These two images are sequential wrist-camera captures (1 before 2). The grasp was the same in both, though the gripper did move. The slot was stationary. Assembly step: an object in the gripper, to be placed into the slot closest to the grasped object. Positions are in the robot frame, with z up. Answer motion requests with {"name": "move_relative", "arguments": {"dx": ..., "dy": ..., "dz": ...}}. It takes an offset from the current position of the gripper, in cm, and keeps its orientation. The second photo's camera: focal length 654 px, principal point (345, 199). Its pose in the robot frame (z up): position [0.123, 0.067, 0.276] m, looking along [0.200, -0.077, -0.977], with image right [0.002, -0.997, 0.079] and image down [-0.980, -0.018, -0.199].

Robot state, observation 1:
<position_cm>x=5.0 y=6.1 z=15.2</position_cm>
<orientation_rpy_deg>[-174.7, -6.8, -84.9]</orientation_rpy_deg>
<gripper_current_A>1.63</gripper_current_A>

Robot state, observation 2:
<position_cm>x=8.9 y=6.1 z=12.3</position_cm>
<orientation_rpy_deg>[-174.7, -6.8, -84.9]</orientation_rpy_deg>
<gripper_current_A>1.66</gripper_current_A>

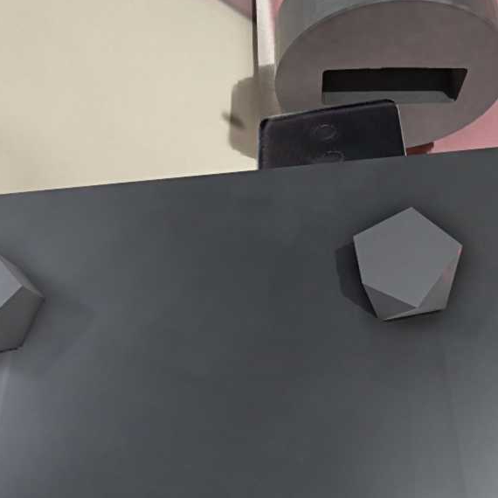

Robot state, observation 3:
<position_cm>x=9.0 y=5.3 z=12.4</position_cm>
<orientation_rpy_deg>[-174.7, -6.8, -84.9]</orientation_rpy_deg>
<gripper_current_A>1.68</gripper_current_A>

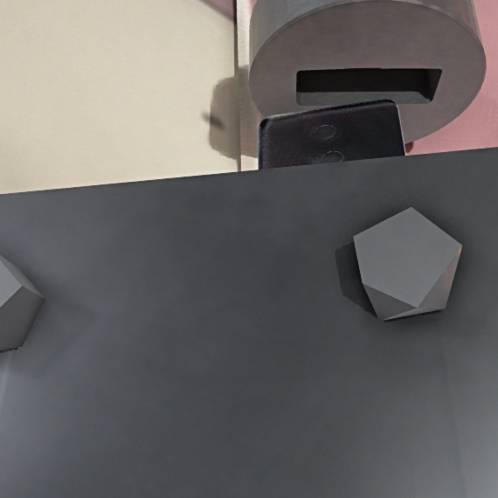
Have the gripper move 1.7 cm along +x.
{"name": "move_relative", "arguments": {"dx": 1.7, "dy": 0.0, "dz": 0.0}}
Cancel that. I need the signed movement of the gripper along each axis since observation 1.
x=4.0 y=-0.8 z=-2.8
